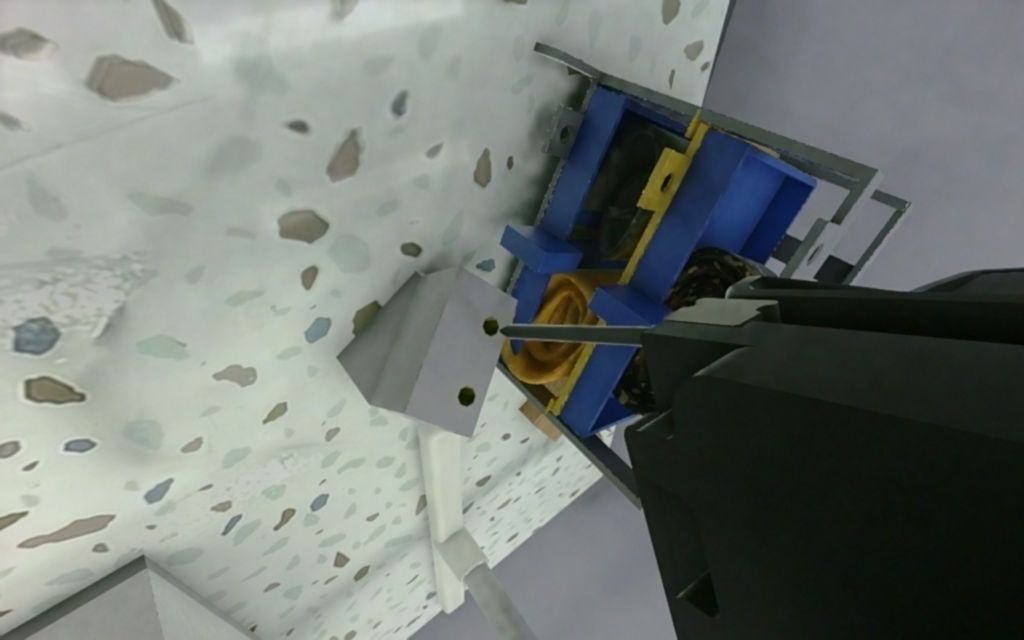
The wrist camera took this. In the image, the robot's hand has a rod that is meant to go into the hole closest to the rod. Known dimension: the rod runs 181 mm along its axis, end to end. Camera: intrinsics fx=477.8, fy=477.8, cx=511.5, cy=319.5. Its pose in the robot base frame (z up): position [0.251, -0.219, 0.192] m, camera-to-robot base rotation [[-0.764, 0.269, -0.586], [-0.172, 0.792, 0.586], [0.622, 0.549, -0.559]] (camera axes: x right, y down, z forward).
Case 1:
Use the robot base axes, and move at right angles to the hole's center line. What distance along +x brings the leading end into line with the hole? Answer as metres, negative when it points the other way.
-0.004
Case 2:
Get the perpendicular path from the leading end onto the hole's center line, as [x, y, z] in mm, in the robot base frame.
[-3.8, -1.3, -1.0]
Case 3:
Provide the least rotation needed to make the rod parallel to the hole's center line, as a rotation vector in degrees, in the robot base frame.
[3, 0, 0]
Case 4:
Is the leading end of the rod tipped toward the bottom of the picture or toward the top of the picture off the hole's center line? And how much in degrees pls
3° up
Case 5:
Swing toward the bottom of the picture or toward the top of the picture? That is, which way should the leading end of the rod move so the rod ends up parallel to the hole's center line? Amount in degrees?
3° down
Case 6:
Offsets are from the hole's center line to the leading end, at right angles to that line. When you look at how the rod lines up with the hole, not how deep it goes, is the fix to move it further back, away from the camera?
Yes
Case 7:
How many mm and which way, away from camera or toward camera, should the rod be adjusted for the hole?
3 mm away from the camera.
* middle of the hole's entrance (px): (491, 326)
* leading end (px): (500, 331)
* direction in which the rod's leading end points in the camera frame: [-0.62, 0.00, 0.79]
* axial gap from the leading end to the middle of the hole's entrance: 0.013 m
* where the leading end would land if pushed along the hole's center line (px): (485, 331)
